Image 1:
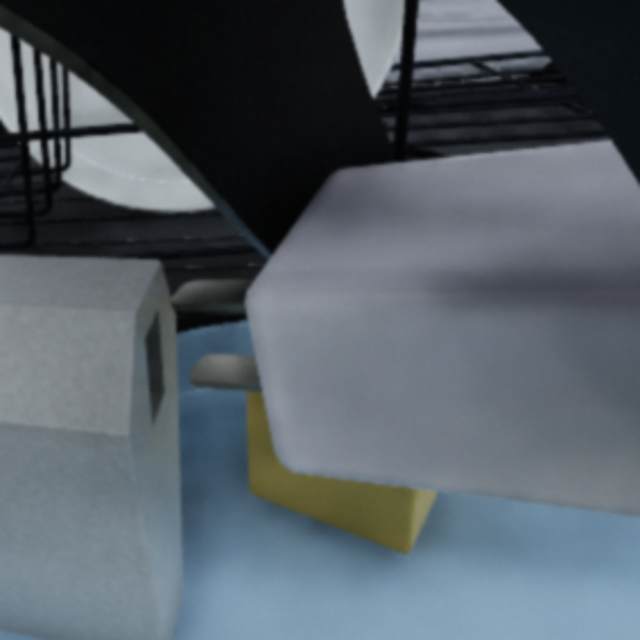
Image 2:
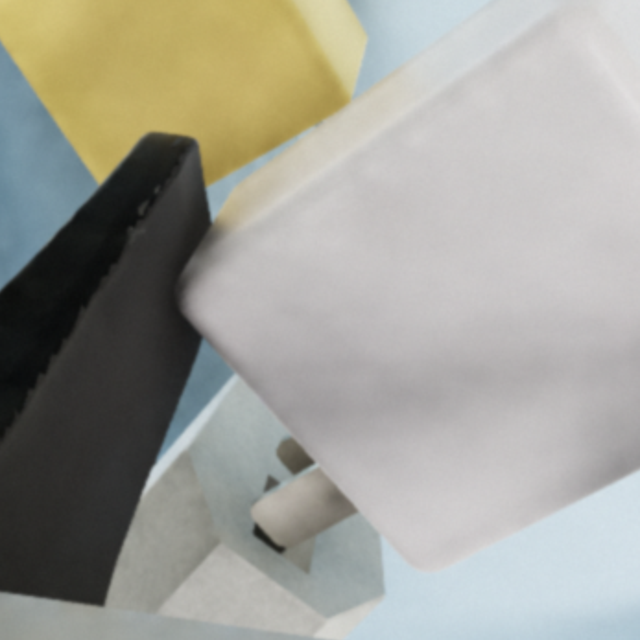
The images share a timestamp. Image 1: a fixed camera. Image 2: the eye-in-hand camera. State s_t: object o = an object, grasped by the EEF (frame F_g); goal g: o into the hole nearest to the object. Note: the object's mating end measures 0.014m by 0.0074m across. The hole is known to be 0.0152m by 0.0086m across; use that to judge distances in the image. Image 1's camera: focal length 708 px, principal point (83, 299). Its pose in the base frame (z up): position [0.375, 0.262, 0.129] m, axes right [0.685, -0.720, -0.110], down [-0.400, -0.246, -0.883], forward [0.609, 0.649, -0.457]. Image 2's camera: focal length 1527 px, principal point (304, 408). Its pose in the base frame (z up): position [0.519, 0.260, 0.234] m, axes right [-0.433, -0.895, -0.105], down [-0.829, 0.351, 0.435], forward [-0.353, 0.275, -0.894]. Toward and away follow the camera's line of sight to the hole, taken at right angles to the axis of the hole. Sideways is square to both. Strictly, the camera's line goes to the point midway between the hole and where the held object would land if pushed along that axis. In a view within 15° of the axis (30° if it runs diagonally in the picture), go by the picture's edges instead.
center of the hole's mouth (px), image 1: (155, 367)
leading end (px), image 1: (186, 333)
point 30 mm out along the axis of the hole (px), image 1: (376, 384)
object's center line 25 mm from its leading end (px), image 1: (365, 337)
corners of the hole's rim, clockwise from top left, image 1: (158, 308), (164, 393), (152, 427), (145, 338)
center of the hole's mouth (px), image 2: (287, 522)
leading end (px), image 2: (277, 497)
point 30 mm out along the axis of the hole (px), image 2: (445, 355)
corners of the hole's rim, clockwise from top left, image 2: (268, 473), (320, 512), (308, 575), (252, 534)
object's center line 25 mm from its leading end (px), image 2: (441, 402)
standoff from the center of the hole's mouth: 4.0 mm
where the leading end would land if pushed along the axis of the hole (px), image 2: (257, 518)
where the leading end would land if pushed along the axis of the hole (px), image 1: (159, 332)
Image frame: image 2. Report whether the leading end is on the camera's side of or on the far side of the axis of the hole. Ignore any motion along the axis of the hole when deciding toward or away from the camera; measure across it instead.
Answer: camera's side
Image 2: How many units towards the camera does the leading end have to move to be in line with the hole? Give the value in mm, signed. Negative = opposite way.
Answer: -4.6
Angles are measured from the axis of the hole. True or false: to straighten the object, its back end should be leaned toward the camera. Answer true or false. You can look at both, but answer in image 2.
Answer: false
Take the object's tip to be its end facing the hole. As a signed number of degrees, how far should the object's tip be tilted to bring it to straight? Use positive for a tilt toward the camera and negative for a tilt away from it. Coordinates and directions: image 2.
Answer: +6°
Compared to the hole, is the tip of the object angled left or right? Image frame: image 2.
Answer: Left.
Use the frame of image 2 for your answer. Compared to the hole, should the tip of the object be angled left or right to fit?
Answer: Right.
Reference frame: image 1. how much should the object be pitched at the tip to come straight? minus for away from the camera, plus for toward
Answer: +16°
